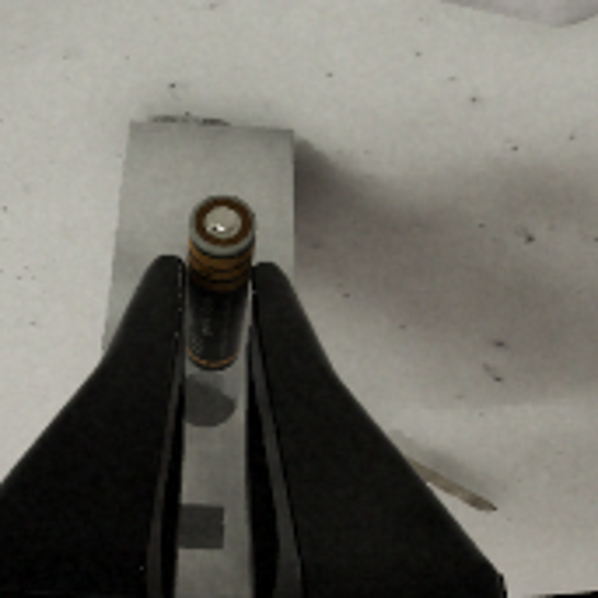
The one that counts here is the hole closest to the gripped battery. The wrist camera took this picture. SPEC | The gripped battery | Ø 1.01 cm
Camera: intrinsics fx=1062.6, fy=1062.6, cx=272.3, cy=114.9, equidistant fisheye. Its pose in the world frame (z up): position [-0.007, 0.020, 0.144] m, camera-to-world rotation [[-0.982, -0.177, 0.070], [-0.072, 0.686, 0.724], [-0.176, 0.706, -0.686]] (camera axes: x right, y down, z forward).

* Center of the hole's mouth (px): (205, 399)
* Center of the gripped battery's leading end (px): (212, 349)
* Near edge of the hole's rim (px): (203, 427)
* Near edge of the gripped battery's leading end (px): (211, 374)
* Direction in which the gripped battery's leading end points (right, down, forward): [-0.09, 0.62, 0.78]
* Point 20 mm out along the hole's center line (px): (207, 345)
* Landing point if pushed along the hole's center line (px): (210, 386)

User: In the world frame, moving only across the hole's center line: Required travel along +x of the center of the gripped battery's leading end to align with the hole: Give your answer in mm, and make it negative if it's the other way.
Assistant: 0

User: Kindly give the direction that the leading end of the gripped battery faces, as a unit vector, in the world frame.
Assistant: [0.03, 1.00, -0.08]

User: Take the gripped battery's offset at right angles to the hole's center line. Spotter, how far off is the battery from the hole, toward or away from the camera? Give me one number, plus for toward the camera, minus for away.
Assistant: -3 mm

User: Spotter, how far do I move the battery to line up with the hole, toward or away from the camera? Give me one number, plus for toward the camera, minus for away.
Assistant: +3 mm

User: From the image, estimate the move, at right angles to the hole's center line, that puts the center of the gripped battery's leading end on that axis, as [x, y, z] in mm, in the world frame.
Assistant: [0.4, 0.0, 2.8]

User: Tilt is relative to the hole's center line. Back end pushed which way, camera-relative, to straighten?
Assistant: Away from the camera.

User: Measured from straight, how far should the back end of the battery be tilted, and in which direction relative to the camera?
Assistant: 5°, away from the camera
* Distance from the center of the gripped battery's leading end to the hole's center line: 3 mm
